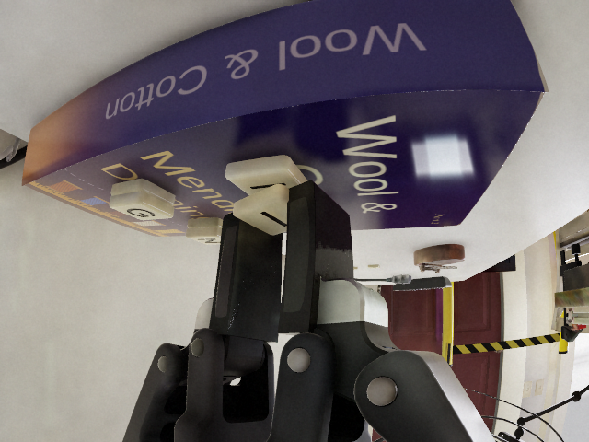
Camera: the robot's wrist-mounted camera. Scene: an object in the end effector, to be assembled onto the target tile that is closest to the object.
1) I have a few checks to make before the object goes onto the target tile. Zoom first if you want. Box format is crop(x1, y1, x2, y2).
crop(190, 60, 380, 250)
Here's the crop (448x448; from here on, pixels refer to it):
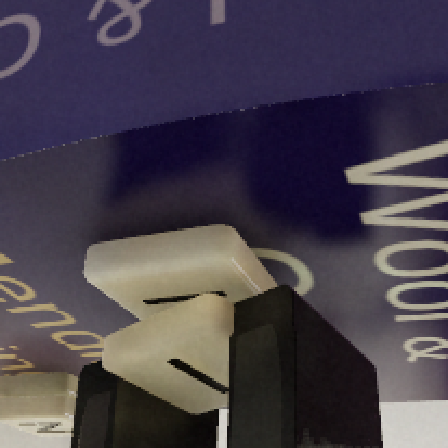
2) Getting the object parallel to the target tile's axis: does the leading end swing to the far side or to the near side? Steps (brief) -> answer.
Leading end at (202, 346)
10 mm back along its center line: (198, 417)
If it were straight, that would be at (198, 421)
The difference has a component of 3.2 px to the near side
At about 1.73 px/mm, that's 3.2 / 1.73 = 1.8 mm
Its back end leans asin(1.8 / 10) = 10° that way, so its leading end points to the far side
Final answer: Near side
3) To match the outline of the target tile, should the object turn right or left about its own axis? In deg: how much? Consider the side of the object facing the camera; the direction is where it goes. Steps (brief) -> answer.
Across its leading end, its midline runs from (150, 366) to (262, 324)
Matched to the target tile, that would run from (137, 356) to (273, 335)
So it's rolled about 18° left
Final answer: Right, 18°
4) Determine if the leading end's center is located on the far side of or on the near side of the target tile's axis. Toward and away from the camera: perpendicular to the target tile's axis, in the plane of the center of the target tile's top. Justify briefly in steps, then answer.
Leading end at (202, 346), target tile at (183, 299)
Gap along the axis ≈ 4.0 mm
Pushed straight on, it lands at (204, 317)
Its miss has a component of 17.2 px to the far side
Scale that way ≈ 2.86 px/mm
Offset = 17.2 / 2.86 = 6.0 mm
Final answer: Far side
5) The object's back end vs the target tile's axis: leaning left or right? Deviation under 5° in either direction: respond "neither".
neither
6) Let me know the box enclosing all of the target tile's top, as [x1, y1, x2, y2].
[76, 256, 281, 331]
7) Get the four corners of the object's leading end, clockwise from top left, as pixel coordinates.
(99, 337), (212, 288), (305, 355), (195, 391)
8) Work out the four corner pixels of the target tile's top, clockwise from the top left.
(76, 277), (228, 256), (281, 319), (150, 331)
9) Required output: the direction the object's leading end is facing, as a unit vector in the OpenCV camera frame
[0.02, -0.89, 0.45]
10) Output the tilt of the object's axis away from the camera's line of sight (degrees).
61°
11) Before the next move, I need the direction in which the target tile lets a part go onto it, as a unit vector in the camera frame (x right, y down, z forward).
[0.04, -0.96, 0.27]
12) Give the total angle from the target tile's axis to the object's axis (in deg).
11°
